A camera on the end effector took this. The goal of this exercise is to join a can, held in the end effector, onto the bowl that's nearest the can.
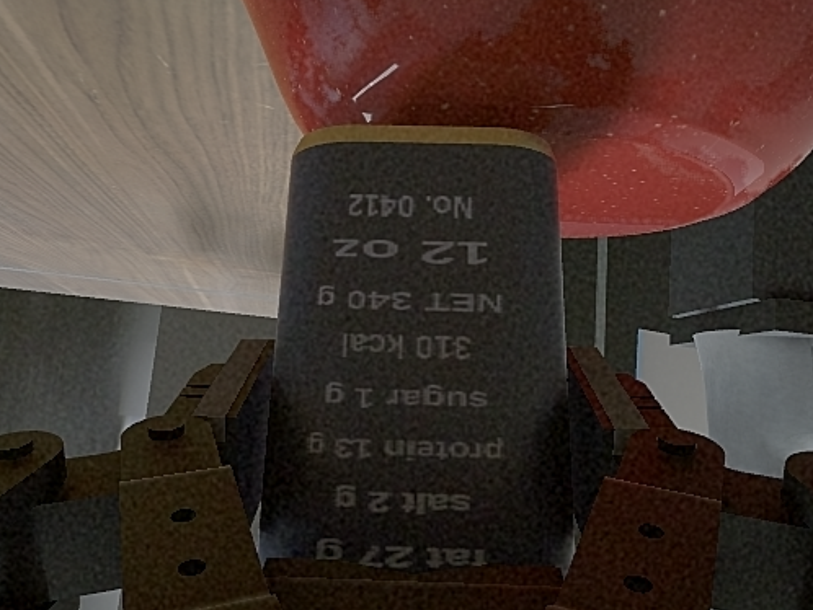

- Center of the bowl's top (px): (537, 195)
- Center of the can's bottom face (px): (419, 206)
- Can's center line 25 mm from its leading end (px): (417, 318)
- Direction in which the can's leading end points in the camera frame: [0.03, -0.97, 0.22]
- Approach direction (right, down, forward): [0.10, -0.98, 0.16]
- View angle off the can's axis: 72.6°
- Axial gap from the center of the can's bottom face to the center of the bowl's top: 7.9 mm
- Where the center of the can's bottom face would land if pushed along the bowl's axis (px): (423, 171)
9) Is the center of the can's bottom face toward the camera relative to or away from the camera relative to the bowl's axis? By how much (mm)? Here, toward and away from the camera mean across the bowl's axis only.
Toward, 12.6 mm
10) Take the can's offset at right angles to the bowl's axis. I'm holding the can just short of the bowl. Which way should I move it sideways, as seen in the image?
Right.
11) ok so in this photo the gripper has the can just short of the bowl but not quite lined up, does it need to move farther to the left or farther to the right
farther to the right
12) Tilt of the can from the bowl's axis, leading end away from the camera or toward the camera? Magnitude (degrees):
Away, 2.8°
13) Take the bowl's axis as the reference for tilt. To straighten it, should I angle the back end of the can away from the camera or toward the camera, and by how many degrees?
Away from the camera, 2.8 degrees
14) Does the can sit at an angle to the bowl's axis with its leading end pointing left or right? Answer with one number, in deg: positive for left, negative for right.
4.1
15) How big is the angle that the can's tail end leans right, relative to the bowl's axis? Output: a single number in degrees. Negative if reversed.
4.1
